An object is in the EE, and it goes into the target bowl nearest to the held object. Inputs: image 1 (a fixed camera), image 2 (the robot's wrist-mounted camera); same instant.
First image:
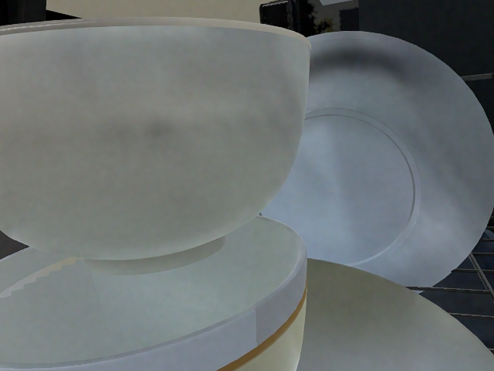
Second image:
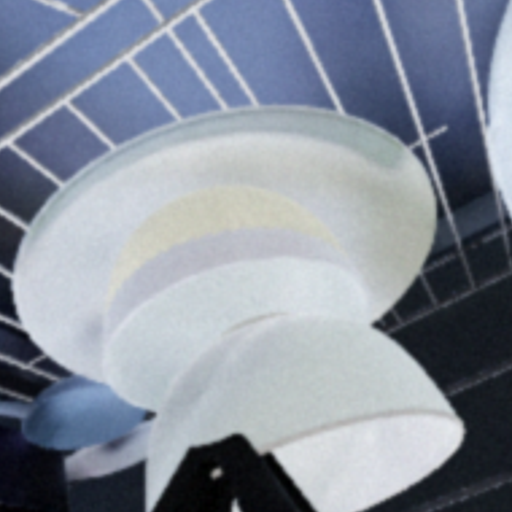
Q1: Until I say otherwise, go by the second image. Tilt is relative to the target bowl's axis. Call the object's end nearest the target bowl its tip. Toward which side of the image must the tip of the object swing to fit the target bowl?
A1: Right
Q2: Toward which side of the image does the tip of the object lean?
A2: Left
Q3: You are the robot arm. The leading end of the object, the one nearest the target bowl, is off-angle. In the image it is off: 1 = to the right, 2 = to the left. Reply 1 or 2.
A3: 2
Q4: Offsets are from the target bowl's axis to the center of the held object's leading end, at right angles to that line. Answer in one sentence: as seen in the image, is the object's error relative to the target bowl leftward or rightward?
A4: Its error is rightward.
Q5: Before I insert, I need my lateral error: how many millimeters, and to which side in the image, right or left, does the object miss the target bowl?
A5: 7.3 mm, right
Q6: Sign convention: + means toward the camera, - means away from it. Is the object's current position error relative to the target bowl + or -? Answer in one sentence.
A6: The error is -.
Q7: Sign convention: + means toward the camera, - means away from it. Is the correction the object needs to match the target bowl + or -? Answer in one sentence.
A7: The correction is +.
